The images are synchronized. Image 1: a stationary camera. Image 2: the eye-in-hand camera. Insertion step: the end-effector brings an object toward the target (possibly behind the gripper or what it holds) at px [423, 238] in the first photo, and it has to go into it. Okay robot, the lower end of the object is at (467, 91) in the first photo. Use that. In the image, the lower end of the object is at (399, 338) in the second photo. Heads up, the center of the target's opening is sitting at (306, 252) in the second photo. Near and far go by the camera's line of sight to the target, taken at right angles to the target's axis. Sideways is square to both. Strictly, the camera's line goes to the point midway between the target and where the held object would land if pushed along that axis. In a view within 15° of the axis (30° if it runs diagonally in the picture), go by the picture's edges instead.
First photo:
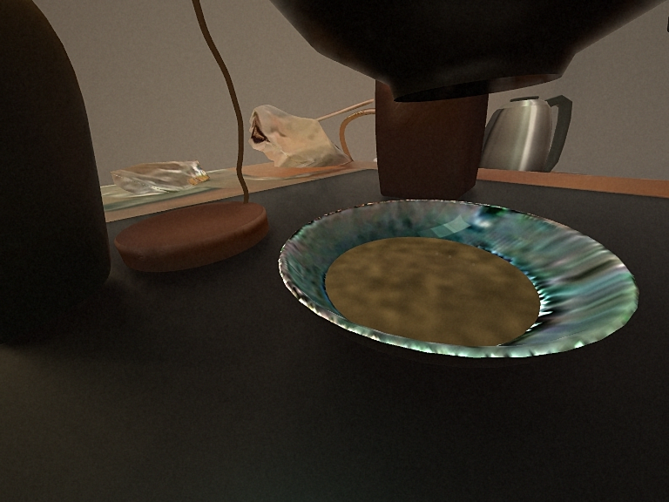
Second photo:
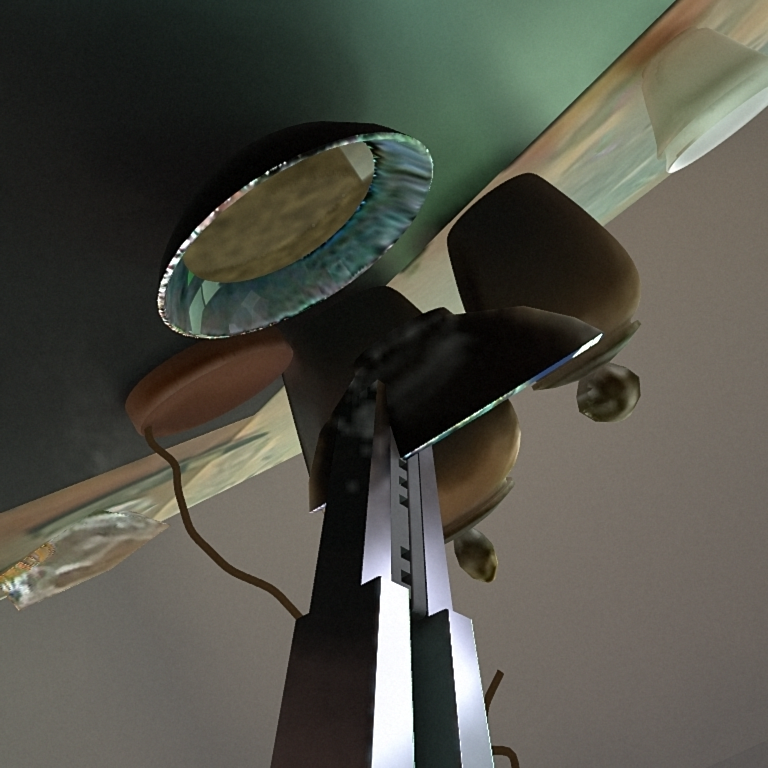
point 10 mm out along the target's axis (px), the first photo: (426, 205)
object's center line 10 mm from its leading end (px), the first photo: (474, 27)
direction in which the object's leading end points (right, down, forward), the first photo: [0.09, 0.90, 0.42]
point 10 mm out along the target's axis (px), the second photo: (324, 281)
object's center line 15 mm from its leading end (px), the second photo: (429, 386)
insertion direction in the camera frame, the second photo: [-0.53, -0.84, 0.13]
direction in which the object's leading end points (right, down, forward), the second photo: [-0.52, -0.85, 0.12]
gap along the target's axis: 35.6 mm
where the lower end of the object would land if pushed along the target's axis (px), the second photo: (330, 230)
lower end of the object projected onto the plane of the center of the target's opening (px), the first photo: (446, 250)
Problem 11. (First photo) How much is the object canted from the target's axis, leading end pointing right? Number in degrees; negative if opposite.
1
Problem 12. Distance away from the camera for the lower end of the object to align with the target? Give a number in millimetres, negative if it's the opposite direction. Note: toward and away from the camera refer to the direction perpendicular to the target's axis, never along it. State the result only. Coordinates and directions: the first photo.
7.1
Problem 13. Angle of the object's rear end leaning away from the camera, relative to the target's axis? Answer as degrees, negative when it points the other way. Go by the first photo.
1
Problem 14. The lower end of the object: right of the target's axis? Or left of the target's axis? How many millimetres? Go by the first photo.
6.4 mm right
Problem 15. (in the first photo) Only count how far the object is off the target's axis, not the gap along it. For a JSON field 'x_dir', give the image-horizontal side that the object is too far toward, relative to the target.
right
